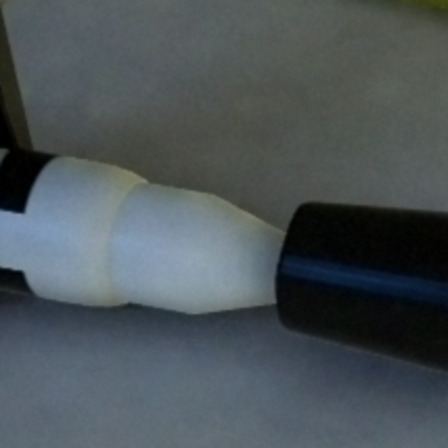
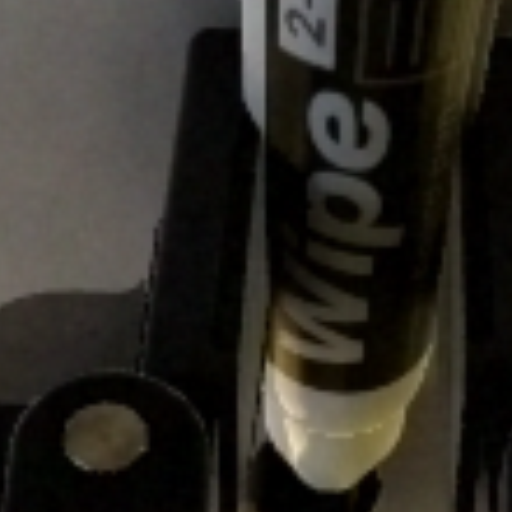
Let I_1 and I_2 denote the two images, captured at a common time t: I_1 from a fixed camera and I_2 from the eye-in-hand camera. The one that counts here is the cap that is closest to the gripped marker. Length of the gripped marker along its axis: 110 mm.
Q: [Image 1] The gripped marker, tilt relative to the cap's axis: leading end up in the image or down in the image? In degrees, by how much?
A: down, 1°

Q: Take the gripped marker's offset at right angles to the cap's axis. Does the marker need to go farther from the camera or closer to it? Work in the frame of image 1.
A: Closer to the camera, by 2 mm.

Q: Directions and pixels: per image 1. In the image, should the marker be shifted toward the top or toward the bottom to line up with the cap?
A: Toward the top

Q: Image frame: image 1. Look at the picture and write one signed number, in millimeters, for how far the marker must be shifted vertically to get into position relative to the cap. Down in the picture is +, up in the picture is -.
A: -1 mm
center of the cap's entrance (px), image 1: (298, 266)
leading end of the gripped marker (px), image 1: (285, 269)
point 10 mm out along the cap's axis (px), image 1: (216, 252)
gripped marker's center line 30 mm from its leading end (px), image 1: (45, 225)
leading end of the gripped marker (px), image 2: (330, 458)
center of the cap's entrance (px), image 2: (313, 482)
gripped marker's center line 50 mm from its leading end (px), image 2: (357, 164)
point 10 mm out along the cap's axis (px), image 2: (317, 437)
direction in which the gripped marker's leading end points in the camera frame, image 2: [-0.02, 0.50, 0.87]
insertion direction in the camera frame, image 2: [-0.03, 0.52, 0.86]
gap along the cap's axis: 2 mm
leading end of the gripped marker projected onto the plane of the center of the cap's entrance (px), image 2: (329, 468)
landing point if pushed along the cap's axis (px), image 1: (303, 272)

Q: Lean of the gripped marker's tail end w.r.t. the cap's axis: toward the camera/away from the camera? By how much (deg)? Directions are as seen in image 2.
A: toward, 1°

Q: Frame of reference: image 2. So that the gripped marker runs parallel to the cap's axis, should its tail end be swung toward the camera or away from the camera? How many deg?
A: away, 1°

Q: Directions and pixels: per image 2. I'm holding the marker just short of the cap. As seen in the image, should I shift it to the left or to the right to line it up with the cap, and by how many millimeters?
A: To the left, 2 mm
